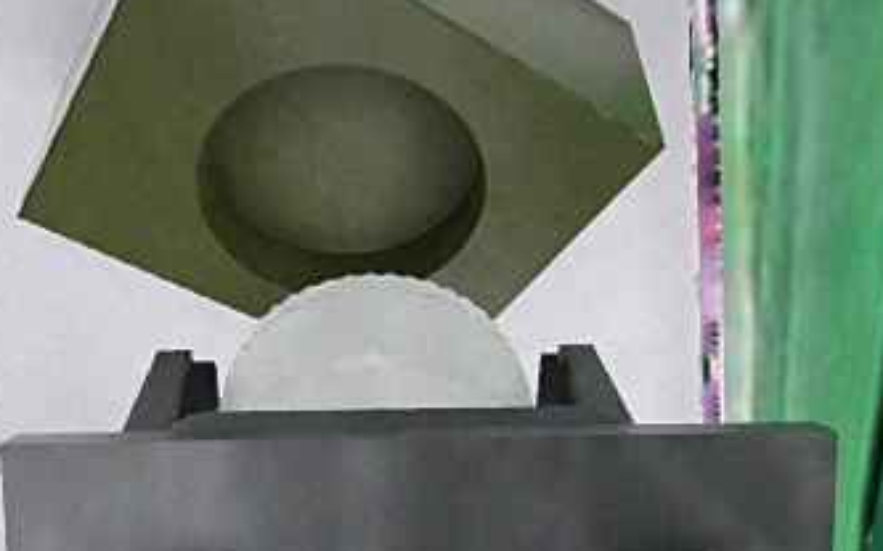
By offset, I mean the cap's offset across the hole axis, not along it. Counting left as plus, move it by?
5.3 mm
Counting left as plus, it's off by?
-5.3 mm
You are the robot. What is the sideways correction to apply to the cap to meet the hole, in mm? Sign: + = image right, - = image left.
-5.3 mm
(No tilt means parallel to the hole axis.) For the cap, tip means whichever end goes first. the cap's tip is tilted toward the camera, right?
no
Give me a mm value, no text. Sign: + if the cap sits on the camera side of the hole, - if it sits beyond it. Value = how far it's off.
-5.1
